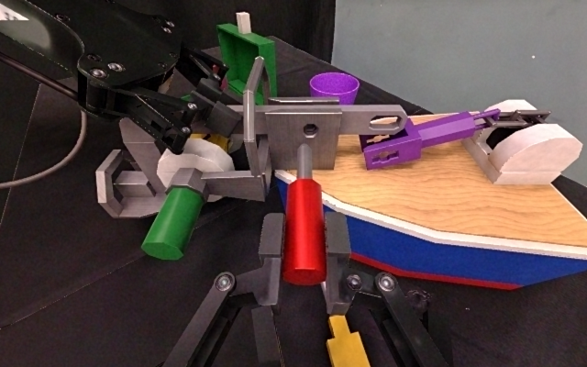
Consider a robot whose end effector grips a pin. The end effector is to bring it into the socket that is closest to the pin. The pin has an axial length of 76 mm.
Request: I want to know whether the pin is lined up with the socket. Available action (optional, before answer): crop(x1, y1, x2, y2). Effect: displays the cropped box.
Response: crop(220, 70, 340, 190)
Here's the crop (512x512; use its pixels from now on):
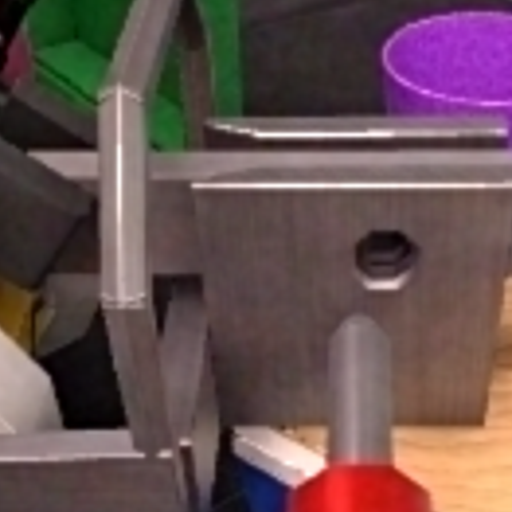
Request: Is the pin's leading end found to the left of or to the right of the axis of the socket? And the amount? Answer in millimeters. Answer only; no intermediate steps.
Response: 4 mm left
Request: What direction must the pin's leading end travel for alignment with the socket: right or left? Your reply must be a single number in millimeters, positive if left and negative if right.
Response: -4
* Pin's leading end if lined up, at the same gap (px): [388, 365]
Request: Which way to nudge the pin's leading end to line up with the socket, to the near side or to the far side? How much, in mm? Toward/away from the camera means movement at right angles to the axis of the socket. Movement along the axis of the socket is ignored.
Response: 7 mm to the far side
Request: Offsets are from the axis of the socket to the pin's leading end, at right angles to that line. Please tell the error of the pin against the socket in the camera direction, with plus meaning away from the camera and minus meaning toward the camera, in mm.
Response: -7 mm
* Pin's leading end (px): [358, 325]
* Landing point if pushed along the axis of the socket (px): [358, 220]
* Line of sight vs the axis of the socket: 35°
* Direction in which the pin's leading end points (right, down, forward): [0.03, -0.74, 0.67]
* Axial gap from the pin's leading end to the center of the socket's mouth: 26 mm
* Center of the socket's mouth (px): [385, 259]
